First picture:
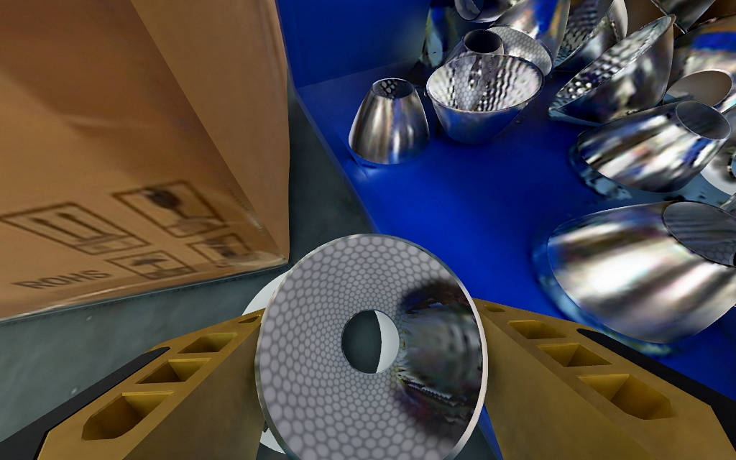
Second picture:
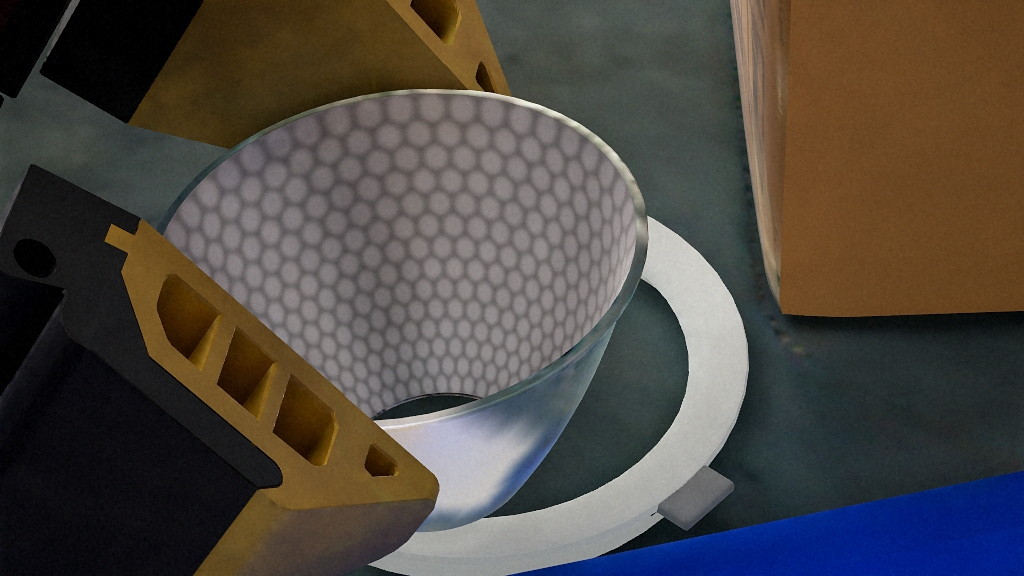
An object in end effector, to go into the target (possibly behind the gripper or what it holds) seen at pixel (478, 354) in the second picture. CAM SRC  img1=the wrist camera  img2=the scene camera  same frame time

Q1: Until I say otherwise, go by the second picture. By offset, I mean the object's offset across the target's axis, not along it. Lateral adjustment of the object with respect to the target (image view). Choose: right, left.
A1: Right
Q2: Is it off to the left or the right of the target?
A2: left
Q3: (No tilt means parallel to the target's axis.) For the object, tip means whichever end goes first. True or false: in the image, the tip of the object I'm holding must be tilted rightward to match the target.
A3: False
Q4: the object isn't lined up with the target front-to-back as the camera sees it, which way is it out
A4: forward, toward the camera
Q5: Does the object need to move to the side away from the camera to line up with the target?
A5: Yes
